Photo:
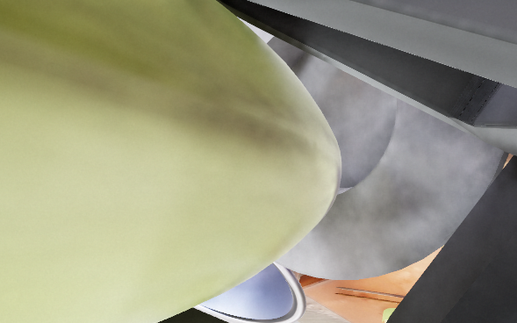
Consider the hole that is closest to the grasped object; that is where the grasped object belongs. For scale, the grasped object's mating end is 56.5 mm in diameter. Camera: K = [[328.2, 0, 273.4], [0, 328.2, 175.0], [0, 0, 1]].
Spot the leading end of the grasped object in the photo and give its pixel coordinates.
(280, 170)
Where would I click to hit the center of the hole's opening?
(306, 112)
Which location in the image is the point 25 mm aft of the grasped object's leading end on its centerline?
(230, 163)
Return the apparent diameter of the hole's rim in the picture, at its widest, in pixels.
181
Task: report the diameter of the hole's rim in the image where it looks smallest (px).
156
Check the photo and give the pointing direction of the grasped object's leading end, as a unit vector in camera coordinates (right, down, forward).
[0.55, 0.06, 0.83]
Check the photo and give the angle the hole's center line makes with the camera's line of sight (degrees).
29
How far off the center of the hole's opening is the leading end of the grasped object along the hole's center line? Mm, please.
7.5 mm
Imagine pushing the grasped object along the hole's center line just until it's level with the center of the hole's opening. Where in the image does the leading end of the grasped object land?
(292, 168)
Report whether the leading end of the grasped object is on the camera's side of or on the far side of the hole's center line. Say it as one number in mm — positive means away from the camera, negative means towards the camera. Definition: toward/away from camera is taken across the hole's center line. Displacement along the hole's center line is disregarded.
+6.5
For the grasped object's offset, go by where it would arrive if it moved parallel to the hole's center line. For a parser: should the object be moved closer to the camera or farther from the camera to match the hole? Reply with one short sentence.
It should be moved closer to the camera.
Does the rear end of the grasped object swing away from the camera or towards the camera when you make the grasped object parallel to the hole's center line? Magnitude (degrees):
1 degree away
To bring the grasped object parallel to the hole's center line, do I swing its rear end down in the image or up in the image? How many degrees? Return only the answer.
10 degrees down
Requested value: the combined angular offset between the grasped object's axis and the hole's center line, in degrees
10
